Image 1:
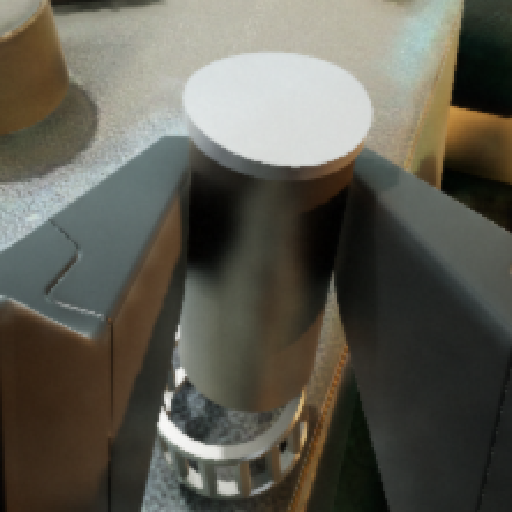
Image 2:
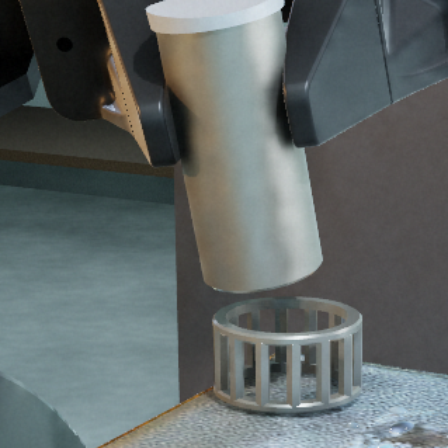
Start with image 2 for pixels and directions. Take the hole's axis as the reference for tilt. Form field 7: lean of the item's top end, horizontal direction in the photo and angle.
Left, 9.1°
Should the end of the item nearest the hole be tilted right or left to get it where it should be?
left
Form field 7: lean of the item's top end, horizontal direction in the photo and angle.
Left, 9.1°
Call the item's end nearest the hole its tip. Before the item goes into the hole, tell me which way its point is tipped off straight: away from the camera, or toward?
Away
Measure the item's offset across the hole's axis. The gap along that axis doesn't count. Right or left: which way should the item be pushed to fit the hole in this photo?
It should be pushed to the right.
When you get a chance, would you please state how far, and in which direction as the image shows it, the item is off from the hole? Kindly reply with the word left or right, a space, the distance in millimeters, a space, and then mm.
left 3.9 mm
